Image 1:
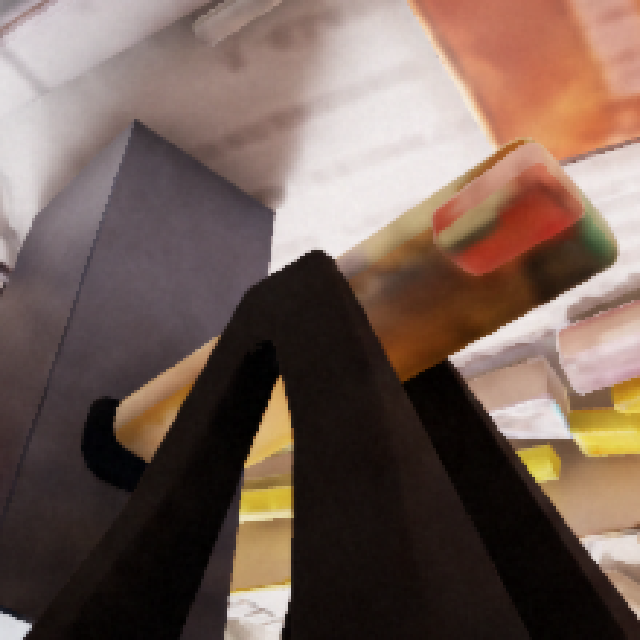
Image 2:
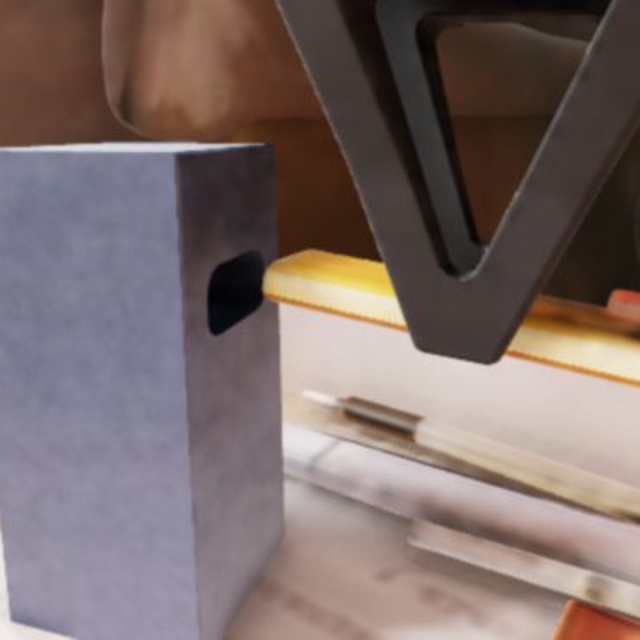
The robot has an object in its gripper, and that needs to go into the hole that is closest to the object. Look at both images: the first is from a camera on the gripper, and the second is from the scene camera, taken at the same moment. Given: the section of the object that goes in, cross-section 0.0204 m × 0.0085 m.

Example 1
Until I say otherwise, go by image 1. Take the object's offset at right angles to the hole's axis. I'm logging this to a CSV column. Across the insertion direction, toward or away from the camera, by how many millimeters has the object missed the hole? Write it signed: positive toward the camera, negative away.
4.8
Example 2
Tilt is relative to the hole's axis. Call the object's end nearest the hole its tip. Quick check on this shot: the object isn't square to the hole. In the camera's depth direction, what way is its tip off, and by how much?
Toward the camera, 8°
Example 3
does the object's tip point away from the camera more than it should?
no
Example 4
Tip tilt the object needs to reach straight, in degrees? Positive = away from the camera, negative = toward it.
+8°
